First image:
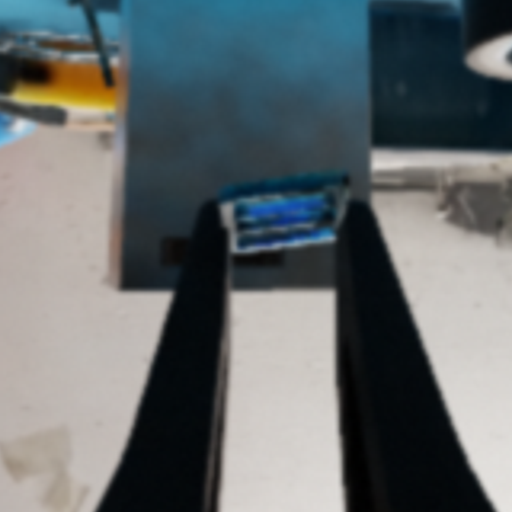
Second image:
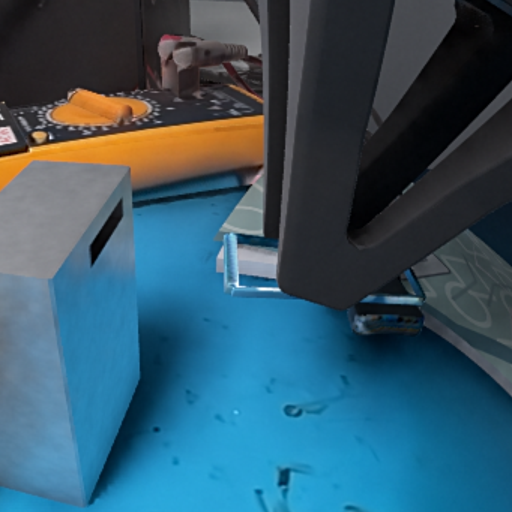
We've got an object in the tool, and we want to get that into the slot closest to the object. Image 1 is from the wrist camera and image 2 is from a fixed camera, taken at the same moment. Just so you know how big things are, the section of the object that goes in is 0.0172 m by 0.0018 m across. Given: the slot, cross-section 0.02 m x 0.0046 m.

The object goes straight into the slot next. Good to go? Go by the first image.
Not yet. Swing the object's tail end 10 deg right and 8 deg down in the image, pivoting on its leading end. Twist it 7 deg clockwise, as seen from its tail end. Move the object 3.8 mm left and 1.7 mm down in the image. Then guide it straight in.

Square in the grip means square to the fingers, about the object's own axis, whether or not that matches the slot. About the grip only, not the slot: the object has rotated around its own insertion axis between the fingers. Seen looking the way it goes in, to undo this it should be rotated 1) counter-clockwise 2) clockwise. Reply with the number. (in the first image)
2
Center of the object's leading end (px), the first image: (283,240)
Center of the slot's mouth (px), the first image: (223,252)
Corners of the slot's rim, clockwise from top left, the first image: (166,238), (280,239), (280,266), (165,265)
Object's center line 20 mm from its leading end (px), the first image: (298,216)
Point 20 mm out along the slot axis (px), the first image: (251,252)
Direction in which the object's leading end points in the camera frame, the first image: [-0.07, 0.35, 0.94]
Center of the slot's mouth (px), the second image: (107,230)
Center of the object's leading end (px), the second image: (224,261)
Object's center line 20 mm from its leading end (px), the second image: (326,276)
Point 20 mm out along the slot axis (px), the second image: (207,241)
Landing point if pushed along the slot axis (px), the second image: (102,247)
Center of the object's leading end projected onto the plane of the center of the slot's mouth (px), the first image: (245,242)
